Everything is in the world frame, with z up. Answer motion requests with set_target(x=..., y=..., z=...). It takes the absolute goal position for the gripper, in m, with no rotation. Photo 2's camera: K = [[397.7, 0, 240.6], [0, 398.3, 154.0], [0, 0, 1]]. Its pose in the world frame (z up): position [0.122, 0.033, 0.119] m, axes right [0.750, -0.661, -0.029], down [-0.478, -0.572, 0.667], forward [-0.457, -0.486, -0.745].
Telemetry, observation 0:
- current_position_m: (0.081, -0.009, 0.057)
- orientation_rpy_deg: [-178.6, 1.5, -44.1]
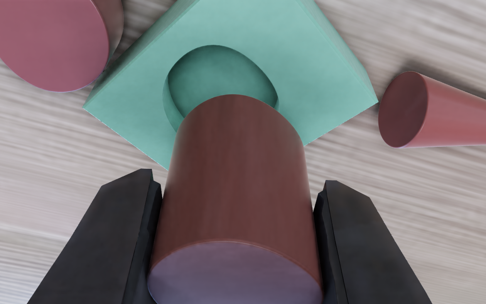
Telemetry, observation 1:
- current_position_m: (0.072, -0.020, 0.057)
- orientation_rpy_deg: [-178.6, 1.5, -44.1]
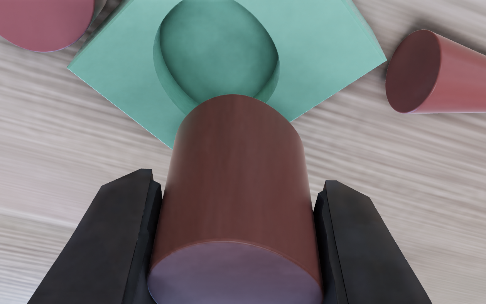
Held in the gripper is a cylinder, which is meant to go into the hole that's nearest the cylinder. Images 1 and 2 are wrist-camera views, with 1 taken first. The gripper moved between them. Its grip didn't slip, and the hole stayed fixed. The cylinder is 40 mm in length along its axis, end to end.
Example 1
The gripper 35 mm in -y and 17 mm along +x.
set_target(x=0.089, y=-0.055, z=0.057)

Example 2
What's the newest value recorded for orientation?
[-178.6, 1.5, -44.1]

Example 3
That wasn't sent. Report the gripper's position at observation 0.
(0.081, -0.009, 0.057)
